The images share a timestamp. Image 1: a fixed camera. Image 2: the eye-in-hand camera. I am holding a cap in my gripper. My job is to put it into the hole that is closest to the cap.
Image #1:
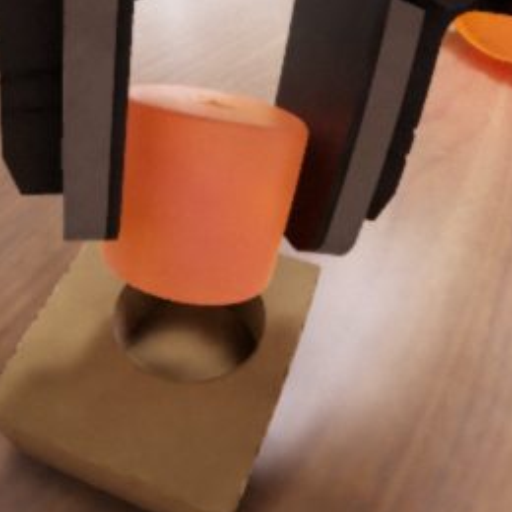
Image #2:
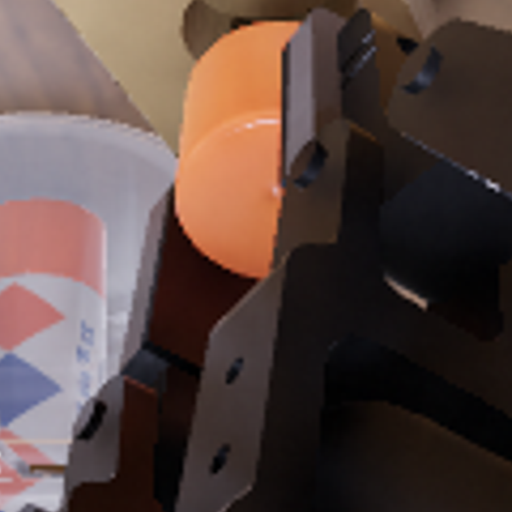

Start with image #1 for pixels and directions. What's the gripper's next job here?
Tilt the cap's back end 12 degrees left and 18 degrees towards the camera, pivoting on its leading end. Then push it straight in.
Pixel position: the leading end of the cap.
[186, 255]
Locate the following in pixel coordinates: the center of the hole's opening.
[189, 312]
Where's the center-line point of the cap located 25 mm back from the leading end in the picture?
[212, 100]
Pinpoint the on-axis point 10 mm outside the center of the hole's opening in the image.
[187, 277]
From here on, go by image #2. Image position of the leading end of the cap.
[280, 104]
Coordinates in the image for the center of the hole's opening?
[274, 28]
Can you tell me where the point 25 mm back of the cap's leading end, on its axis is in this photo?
[278, 203]
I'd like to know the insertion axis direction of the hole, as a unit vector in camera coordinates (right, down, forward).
[-0.12, -0.78, 0.62]
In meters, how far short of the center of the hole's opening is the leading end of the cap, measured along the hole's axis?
0.0151 m
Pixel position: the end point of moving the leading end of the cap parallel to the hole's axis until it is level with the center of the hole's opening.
[273, 26]
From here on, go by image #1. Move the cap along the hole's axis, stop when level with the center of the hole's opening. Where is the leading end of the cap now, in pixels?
[189, 311]
